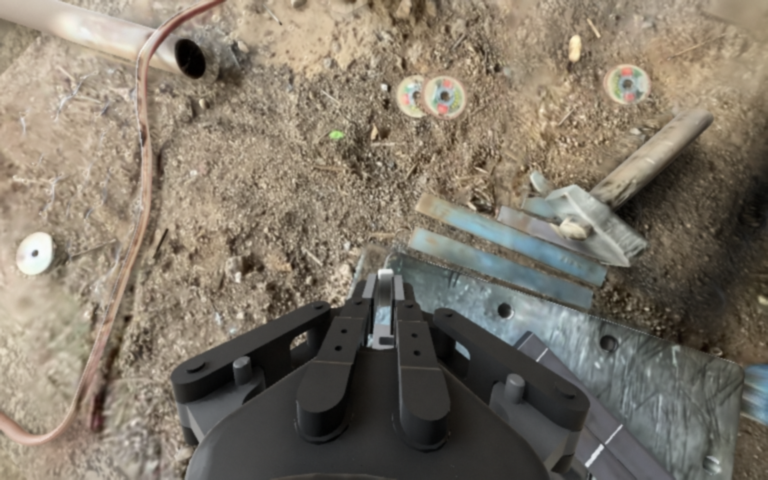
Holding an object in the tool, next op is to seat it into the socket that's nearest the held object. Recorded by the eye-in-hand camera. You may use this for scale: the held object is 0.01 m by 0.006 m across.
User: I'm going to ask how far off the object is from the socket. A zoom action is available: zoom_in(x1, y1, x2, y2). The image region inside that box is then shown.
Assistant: zoom_in(330, 240, 450, 360)
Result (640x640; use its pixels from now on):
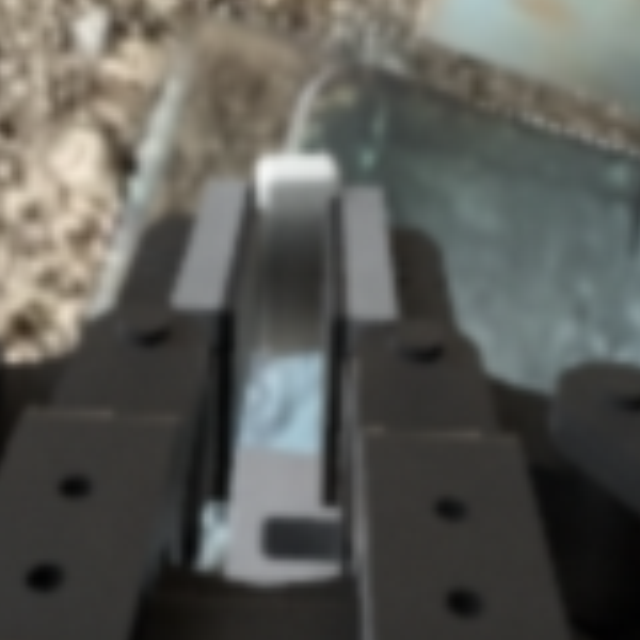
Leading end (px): [291, 345]
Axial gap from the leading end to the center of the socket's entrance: 26 mm

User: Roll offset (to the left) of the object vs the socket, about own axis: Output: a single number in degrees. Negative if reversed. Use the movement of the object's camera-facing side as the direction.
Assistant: -12

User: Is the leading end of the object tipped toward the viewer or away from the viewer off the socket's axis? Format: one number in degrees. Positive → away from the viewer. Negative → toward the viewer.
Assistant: 0
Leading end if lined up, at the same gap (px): [313, 387]
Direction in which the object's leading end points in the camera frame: [-0.03, 0.92, 0.39]

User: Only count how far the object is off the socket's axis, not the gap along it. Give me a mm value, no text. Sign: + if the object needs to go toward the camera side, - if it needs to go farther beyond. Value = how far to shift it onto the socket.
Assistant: 8

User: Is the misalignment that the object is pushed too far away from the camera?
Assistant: Yes

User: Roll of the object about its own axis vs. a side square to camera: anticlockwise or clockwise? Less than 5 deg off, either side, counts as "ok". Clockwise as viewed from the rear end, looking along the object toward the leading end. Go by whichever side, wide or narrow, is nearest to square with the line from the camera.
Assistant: Anticlockwise

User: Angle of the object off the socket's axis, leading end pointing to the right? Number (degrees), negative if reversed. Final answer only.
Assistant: 0
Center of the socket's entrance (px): [304, 539]
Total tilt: 0 deg
